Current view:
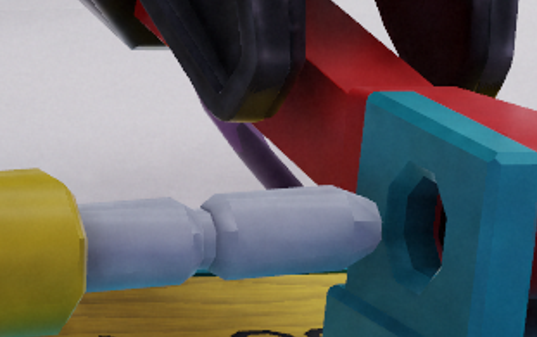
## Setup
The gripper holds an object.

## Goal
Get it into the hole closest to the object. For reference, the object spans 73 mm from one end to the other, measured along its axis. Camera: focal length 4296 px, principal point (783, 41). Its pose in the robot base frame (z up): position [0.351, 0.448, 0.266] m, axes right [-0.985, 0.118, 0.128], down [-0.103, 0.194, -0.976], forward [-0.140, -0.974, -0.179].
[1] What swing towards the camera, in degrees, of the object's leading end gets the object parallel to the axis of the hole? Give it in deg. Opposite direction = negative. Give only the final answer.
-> -1

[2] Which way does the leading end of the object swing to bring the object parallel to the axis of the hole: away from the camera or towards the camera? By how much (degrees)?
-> 1° away

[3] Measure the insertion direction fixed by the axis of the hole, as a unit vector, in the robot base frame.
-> [-0.91, -0.42, 0.01]

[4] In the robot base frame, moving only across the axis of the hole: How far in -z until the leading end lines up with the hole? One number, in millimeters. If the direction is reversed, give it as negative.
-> -0.4

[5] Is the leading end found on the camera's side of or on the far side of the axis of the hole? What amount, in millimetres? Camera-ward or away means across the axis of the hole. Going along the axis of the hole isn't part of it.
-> 2.9 mm to the far side

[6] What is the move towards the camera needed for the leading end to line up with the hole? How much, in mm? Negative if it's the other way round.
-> 2.9

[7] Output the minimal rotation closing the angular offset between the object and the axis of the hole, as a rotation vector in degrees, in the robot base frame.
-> [1, -3, 0]

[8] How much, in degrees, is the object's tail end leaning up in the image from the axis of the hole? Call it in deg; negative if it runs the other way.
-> -3

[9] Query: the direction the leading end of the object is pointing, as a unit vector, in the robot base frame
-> [-0.90, -0.42, 0.06]

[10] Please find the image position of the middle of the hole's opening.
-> (416, 227)

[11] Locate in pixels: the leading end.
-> (372, 224)

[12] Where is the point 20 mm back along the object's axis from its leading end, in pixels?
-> (188, 239)

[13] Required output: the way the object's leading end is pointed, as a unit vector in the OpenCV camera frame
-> [0.85, -0.05, 0.53]

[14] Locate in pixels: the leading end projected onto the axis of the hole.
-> (385, 228)

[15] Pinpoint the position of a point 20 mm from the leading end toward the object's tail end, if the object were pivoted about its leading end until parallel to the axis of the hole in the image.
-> (189, 227)

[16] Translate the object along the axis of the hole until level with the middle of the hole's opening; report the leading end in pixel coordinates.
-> (402, 224)
